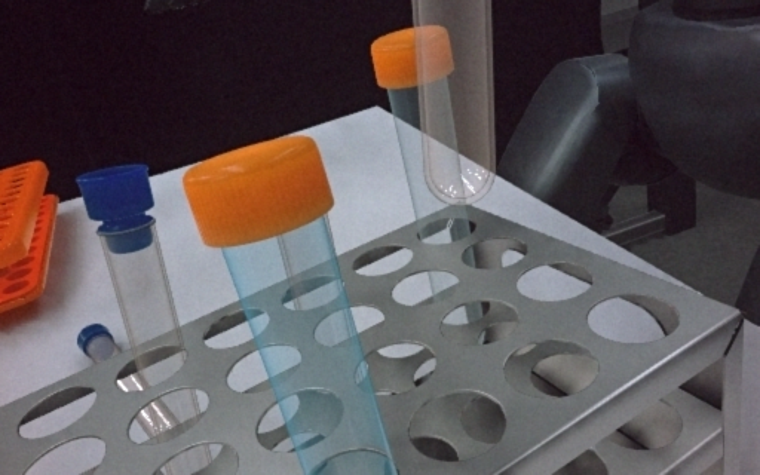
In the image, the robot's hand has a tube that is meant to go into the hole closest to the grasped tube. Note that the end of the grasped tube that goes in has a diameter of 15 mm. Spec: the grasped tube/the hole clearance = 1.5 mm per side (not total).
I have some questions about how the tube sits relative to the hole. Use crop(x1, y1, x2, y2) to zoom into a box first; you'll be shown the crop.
crop(270, 25, 720, 475)
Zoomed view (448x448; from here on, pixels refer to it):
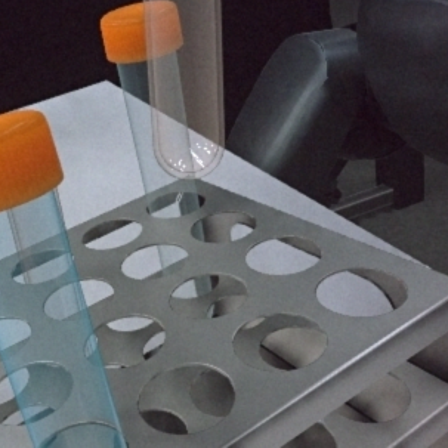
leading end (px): (190, 178)
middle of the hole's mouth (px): (208, 295)
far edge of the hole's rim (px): (204, 274)
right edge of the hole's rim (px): (247, 289)
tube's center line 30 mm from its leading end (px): (183, 34)
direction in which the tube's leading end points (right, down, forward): [0.09, 0.93, 0.35]
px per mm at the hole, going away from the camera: 2.4
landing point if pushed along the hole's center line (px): (209, 293)
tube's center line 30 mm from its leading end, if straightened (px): (166, 38)
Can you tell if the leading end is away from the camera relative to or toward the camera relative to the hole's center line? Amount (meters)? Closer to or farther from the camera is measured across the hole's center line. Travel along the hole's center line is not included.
away, 0.0005 m
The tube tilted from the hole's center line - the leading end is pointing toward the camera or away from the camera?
toward
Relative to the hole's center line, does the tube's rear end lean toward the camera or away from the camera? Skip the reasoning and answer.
away
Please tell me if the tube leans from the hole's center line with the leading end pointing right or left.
left
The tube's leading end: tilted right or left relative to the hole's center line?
left
